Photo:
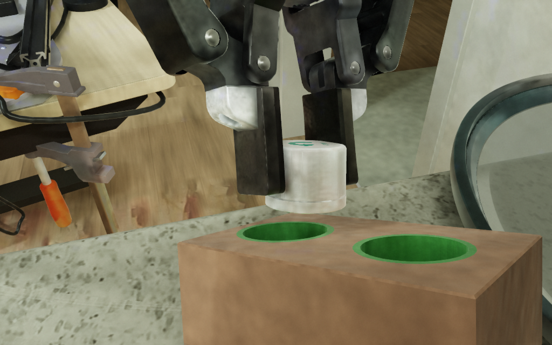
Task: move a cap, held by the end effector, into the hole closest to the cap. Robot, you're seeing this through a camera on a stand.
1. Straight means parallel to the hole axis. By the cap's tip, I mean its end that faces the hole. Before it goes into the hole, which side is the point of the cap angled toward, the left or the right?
It's angled toward the left.

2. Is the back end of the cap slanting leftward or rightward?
It slants rightward.

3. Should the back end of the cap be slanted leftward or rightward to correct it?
It should be slanted leftward.

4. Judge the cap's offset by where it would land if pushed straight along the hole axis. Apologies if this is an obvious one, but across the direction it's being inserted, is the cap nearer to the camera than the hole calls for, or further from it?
further

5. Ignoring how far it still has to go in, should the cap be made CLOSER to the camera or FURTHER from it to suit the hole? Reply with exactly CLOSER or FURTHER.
CLOSER

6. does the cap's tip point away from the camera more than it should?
yes

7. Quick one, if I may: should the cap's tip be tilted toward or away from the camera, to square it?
Toward

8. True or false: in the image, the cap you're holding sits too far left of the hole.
False

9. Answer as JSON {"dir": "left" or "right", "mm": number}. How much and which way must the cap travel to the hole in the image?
{"dir": "left", "mm": 8.1}
